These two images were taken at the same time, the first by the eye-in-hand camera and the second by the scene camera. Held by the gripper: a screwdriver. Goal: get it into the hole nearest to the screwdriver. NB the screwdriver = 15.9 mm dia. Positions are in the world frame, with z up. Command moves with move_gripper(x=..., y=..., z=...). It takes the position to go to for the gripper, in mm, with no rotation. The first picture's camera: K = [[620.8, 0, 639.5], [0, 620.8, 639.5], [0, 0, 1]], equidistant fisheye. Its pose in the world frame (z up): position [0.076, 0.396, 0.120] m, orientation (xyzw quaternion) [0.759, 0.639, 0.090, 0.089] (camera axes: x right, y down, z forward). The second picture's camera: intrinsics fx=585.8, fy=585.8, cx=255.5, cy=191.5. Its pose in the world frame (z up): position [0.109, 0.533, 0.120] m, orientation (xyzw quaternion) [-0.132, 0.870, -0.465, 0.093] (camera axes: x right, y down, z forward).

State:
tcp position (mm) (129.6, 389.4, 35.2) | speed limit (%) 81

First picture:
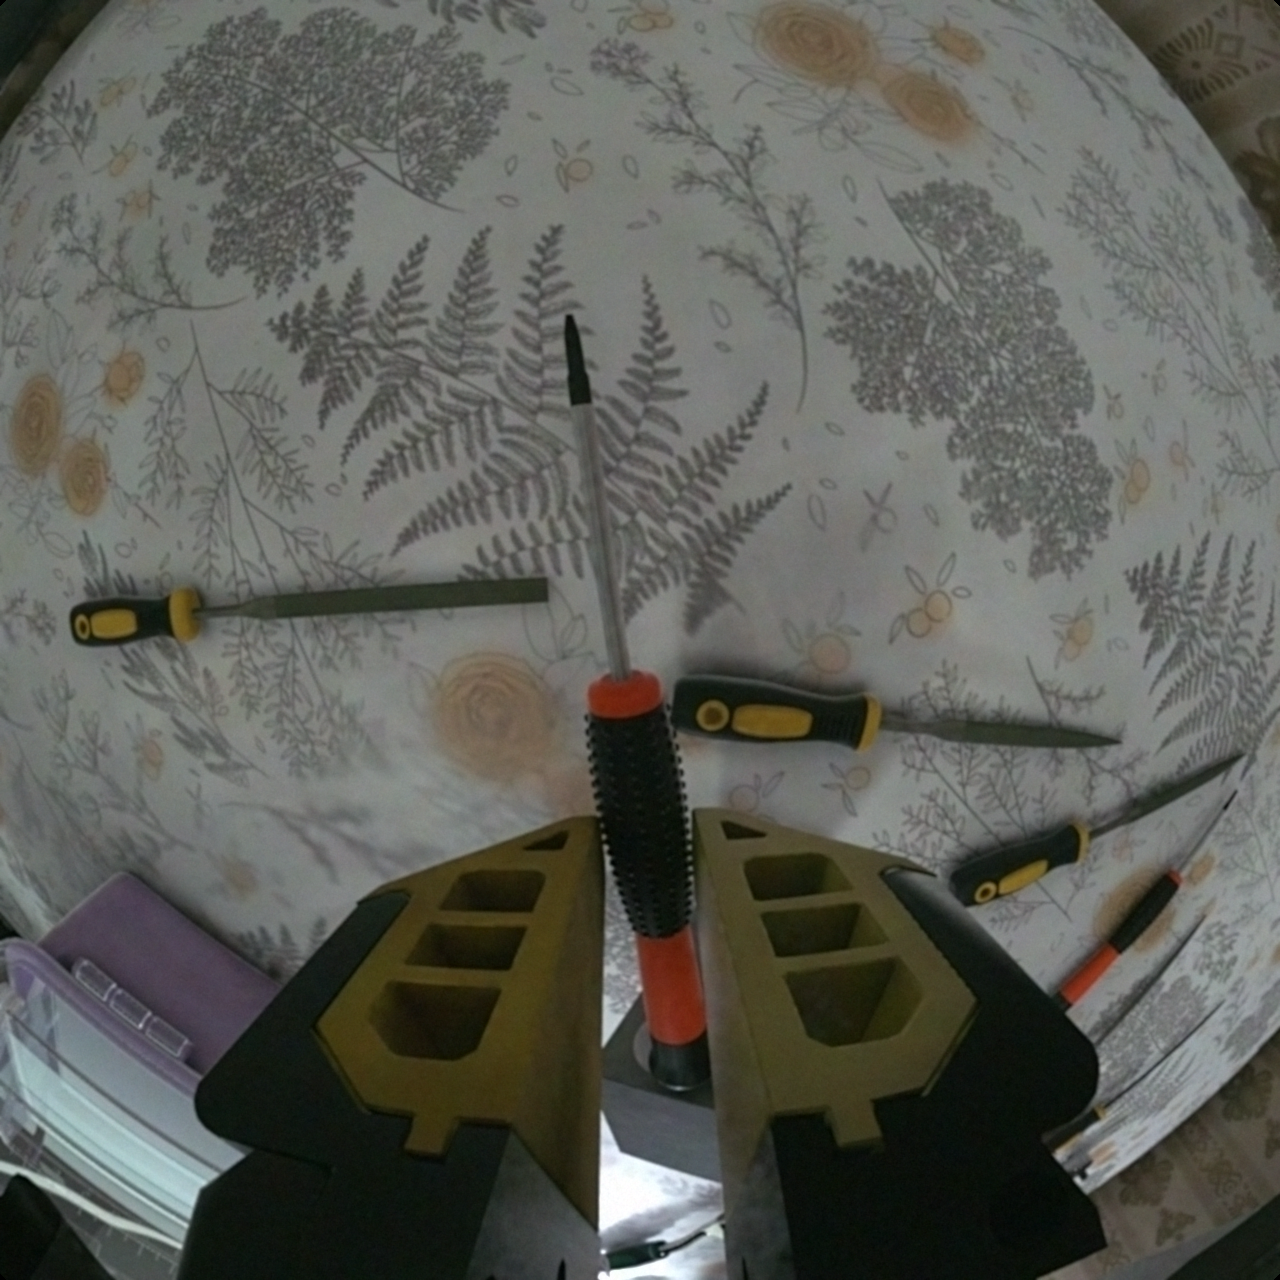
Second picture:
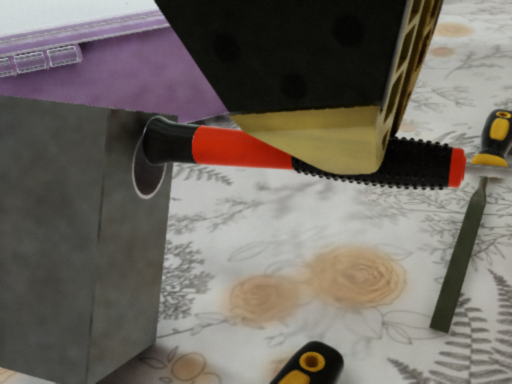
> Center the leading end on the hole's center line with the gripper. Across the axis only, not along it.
move_gripper(x=129.6, y=389.7, z=26.7)
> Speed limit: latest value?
81%
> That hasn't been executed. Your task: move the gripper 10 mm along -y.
move_gripper(x=129.6, y=379.4, z=35.2)
